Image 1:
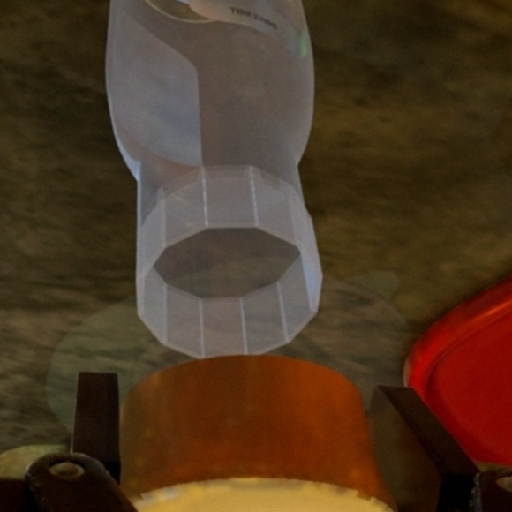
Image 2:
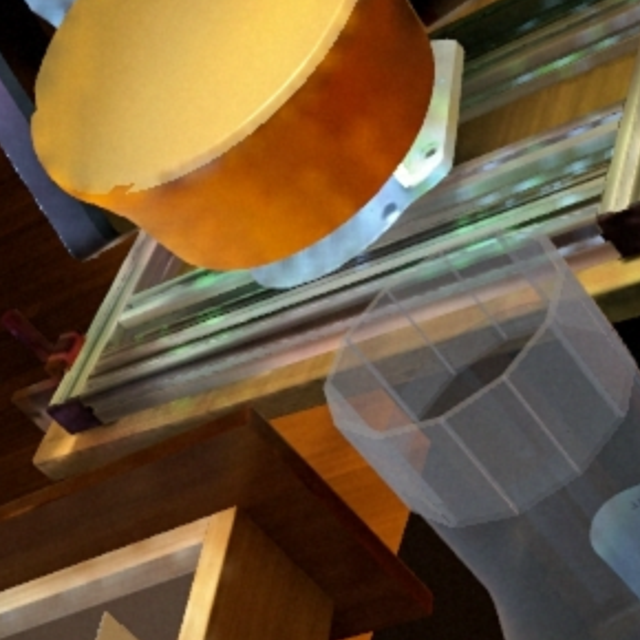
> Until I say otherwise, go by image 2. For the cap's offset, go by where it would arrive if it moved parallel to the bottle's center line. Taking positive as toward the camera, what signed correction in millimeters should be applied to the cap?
+3.4 mm
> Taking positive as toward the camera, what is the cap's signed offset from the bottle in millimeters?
-3.4 mm
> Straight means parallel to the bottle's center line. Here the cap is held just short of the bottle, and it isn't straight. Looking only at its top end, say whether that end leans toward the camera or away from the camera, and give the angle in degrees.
Toward the camera, 15°
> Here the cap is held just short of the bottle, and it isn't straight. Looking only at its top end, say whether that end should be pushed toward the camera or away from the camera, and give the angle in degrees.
Away from the camera, 15°
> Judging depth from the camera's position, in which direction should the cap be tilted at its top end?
Away from the camera's position
